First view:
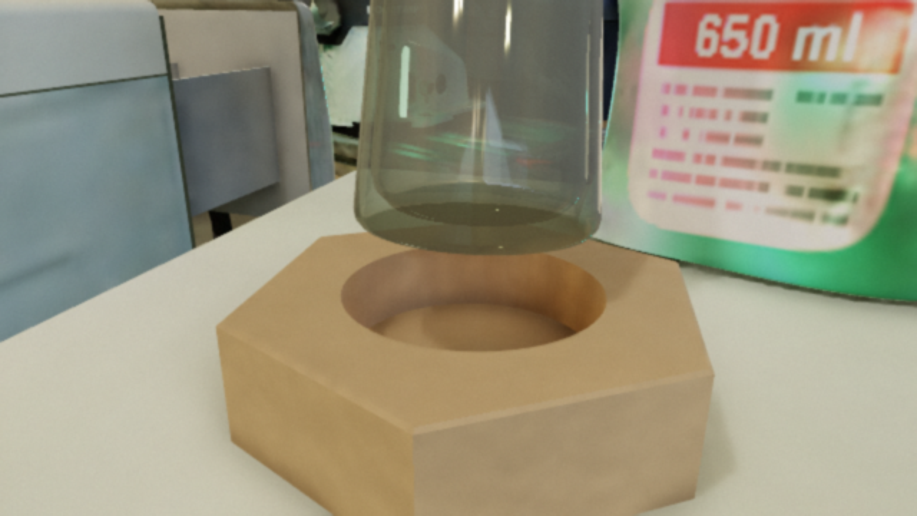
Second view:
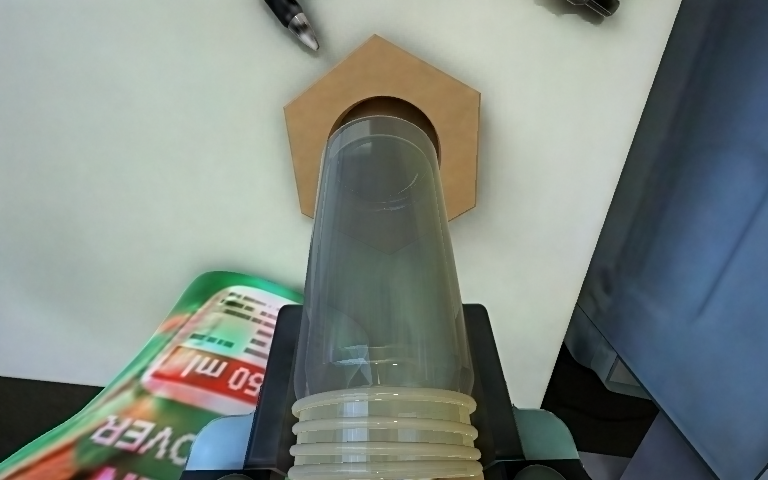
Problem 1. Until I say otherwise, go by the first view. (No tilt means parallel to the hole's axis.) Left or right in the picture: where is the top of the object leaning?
Right
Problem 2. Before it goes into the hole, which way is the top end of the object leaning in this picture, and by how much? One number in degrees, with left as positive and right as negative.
-1.7°
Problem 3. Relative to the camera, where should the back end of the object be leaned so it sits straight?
Toward the camera
